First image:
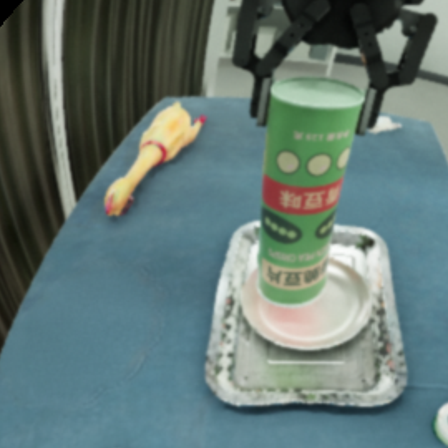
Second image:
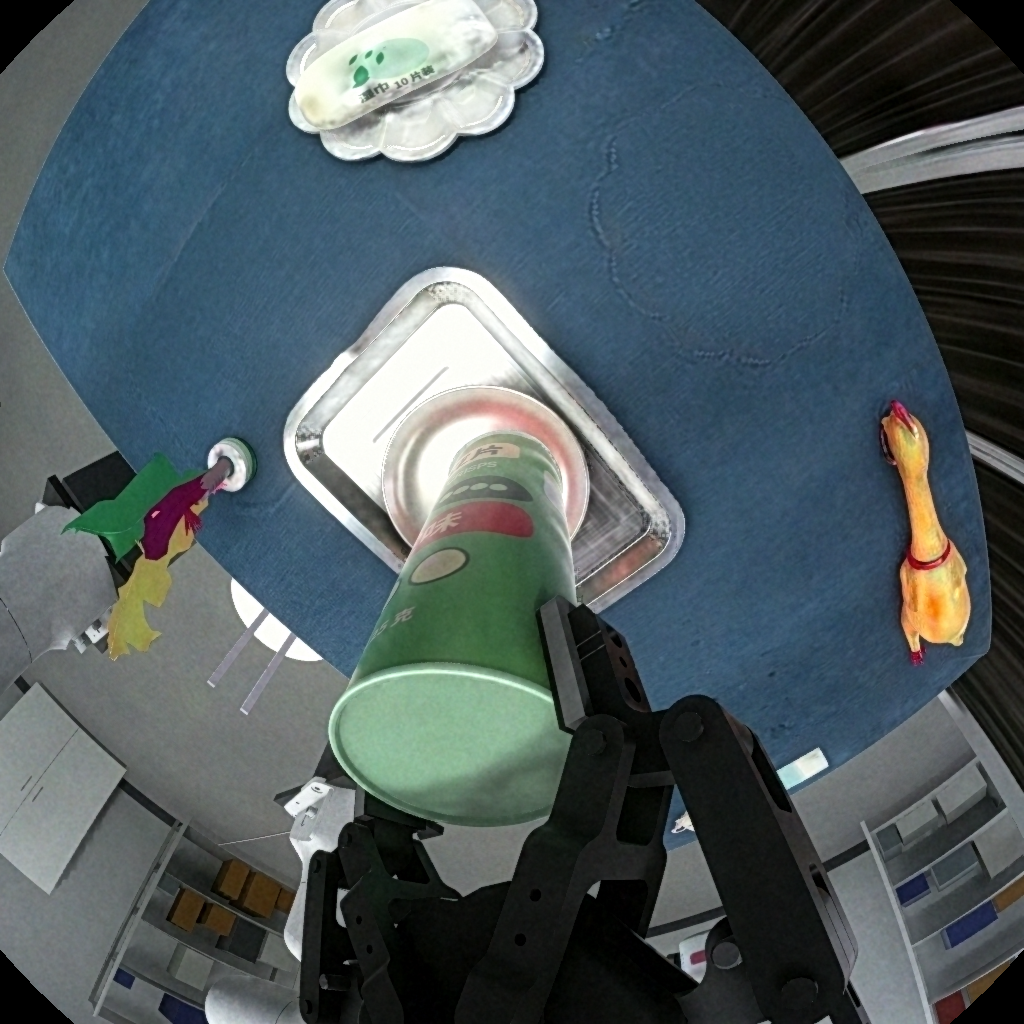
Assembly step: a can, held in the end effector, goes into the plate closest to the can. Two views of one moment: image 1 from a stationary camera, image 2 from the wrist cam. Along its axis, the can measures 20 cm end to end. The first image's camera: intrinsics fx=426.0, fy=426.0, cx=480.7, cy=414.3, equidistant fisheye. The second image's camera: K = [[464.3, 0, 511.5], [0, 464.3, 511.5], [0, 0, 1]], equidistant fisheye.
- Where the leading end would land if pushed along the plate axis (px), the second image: (506, 478)
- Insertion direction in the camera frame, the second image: [0.06, -0.42, 0.91]
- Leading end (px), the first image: (291, 283)
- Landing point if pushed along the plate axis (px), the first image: (290, 291)

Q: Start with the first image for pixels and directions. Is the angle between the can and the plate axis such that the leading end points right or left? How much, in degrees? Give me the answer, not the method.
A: Right, 1°
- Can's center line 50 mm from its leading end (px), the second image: (499, 518)
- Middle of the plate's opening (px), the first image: (307, 295)
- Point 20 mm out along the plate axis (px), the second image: (478, 503)

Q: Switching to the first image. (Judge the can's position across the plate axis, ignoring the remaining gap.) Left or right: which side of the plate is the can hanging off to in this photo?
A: left

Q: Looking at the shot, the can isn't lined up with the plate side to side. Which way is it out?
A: Left
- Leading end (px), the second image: (505, 485)
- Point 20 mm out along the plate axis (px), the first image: (309, 281)
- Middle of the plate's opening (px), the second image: (482, 490)

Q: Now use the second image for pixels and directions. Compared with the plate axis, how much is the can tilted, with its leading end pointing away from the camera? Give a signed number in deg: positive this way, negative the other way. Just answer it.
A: 1

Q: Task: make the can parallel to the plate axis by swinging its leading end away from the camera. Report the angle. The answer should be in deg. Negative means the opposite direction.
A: -1

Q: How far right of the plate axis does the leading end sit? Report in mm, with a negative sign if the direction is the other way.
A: 13
